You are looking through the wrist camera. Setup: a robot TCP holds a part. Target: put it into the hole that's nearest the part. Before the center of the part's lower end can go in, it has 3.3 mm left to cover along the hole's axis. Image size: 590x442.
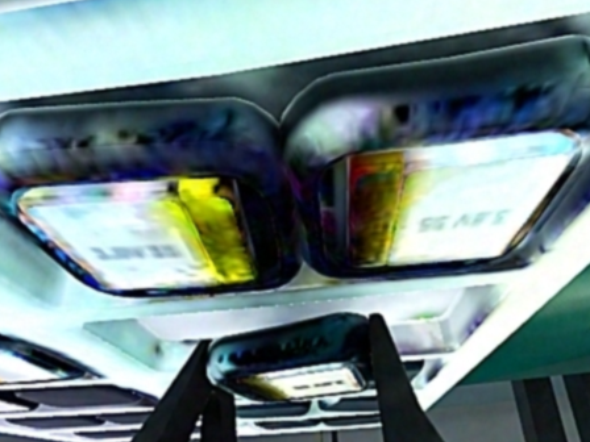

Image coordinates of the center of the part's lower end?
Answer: (296, 345)
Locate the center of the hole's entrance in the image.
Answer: (295, 340)
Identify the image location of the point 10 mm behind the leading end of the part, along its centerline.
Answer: (298, 375)
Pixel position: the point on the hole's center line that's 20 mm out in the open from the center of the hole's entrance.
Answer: (297, 400)
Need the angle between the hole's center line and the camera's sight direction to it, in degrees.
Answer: 67
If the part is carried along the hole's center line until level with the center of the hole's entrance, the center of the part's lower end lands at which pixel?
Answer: (296, 335)
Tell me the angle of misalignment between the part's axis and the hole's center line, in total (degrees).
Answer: 1
